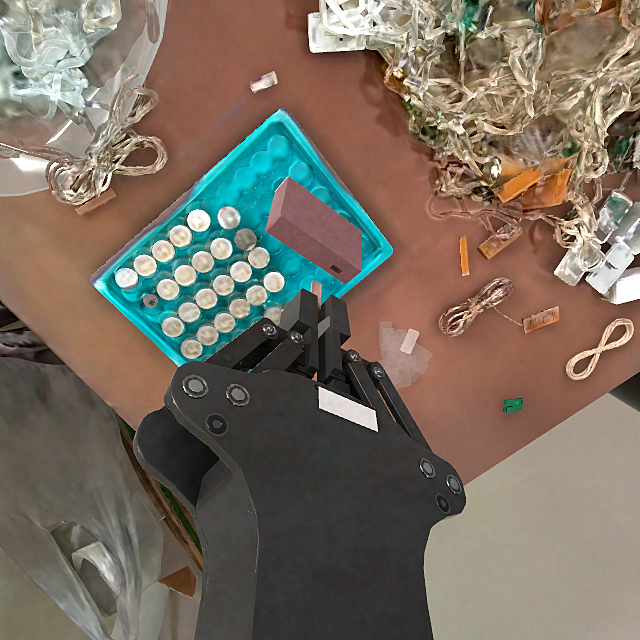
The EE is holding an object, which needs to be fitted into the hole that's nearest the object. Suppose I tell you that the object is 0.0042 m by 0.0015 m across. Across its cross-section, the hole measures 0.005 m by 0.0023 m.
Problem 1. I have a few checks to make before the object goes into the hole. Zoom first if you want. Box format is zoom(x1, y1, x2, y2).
zoom(270, 220, 370, 320)
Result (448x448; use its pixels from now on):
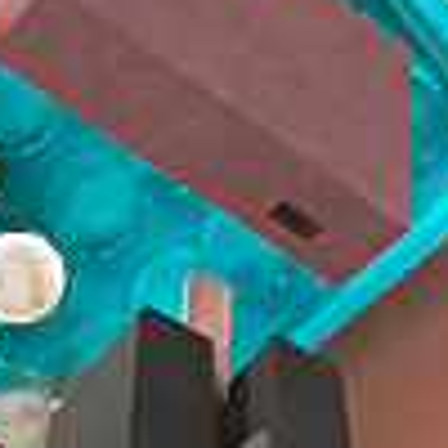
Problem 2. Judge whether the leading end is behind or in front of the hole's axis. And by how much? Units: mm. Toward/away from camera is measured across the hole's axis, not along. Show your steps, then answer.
Leading end at [208, 282], hole at [296, 221]
Gap along the axis ≈ 3.8 mm
Pushed straight in, it lands at [211, 254]
Its miss has a component of 39.7 px away from the viewer
Scale that way ≈ 8.21 px/mm
Offset = 39.7 / 8.21 = 4.8 mm
Answer: Behind, 4.8 mm
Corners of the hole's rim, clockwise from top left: [267, 214], [283, 200], [325, 228], [309, 242]
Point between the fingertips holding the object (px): [196, 365]
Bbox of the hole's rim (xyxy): [267, 200, 325, 242]
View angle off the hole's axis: 41°
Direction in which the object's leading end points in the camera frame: [0.04, -0.72, 0.70]
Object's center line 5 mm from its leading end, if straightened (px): [204, 320]
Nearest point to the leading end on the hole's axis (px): [294, 249]
